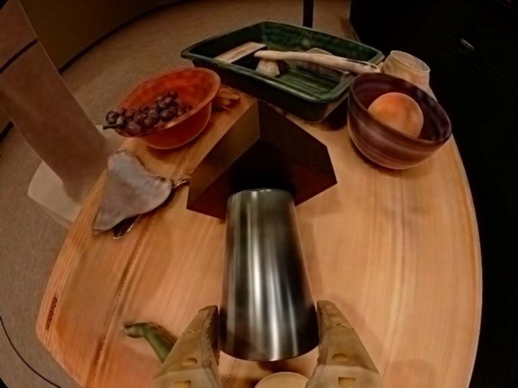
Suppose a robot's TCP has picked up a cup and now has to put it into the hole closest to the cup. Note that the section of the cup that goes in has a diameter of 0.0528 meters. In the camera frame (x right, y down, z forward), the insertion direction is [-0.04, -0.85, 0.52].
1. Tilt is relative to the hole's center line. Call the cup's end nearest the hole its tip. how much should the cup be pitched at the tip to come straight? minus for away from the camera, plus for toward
-15°
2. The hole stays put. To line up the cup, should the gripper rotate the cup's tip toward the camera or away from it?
Rotate the tip 15° away from the camera.
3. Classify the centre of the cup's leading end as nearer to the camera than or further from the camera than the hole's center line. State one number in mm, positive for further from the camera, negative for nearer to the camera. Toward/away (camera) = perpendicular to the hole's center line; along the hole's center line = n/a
-10.0
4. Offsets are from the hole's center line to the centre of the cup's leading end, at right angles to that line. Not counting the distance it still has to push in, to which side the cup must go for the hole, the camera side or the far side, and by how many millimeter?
To the far side, 10.0 mm.
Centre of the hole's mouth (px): [263, 195]
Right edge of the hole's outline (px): [296, 193]
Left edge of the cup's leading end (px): [228, 198]
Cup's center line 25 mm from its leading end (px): [261, 230]
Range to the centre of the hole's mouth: 17.4 cm
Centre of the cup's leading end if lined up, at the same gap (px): [264, 203]
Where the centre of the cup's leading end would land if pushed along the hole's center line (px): [259, 188]
